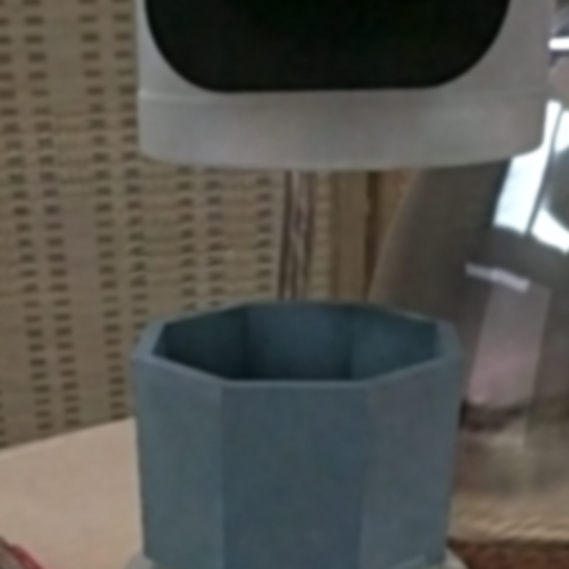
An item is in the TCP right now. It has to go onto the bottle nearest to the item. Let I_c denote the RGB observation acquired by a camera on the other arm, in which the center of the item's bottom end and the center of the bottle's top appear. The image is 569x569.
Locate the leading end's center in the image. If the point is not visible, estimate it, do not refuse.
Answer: (339, 147)
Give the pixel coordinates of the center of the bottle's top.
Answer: (298, 338)
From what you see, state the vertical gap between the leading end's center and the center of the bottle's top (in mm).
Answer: 13 mm
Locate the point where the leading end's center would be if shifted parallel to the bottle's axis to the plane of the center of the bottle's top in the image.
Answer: (334, 311)
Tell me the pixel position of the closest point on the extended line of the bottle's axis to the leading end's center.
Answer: (301, 163)
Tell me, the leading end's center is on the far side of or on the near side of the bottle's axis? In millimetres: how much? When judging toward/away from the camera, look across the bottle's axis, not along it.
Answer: far side, 9 mm
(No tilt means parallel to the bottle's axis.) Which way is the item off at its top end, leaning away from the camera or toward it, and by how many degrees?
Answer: Away from the camera, 2°
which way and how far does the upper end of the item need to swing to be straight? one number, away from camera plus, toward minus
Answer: -2°
